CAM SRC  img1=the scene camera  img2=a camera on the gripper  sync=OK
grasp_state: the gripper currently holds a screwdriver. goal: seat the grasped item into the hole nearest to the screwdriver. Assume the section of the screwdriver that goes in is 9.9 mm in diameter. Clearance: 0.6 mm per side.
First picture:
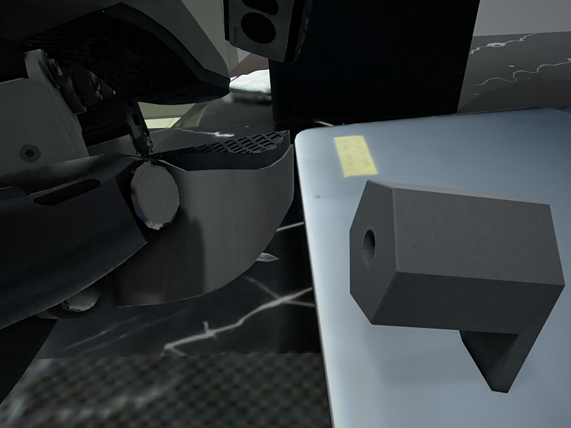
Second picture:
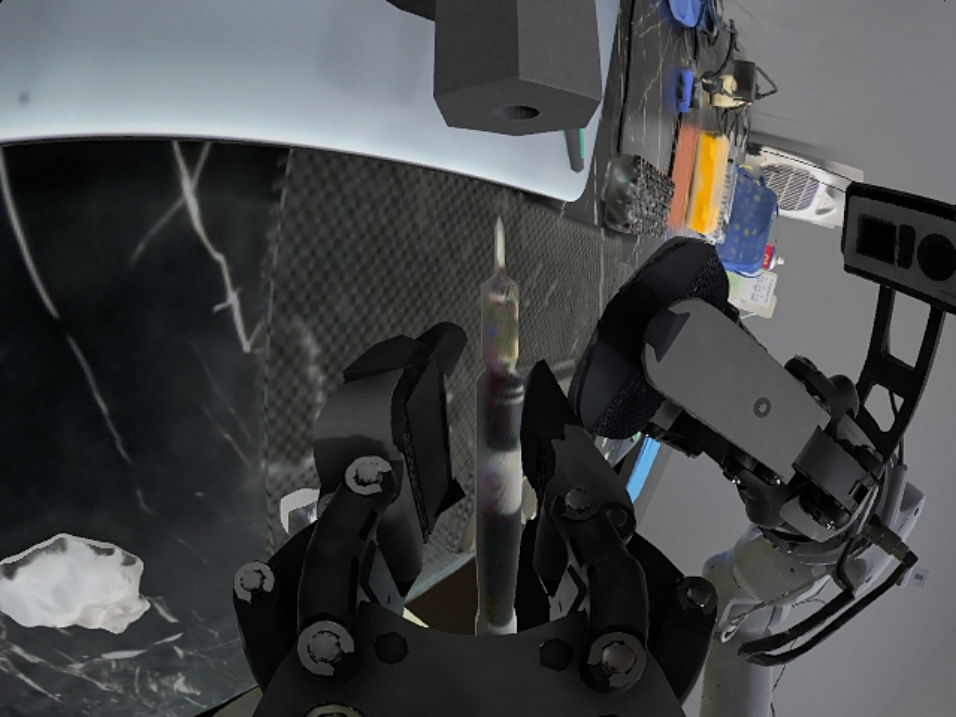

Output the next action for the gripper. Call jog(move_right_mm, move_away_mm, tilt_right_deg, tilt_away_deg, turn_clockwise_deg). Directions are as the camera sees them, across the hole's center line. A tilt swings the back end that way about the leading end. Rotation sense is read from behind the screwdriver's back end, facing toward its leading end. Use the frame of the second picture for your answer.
jog(4.9, -4.8, 0, 2, 0)
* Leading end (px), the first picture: (278, 258)
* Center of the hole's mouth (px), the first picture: (368, 247)
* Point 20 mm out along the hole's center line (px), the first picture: (304, 241)
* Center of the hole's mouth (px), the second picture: (517, 112)
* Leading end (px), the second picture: (499, 214)
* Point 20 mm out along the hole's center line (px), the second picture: (518, 186)
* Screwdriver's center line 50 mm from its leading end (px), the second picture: (499, 400)
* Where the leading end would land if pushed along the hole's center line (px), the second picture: (498, 118)
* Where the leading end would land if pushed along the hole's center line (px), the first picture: (363, 265)
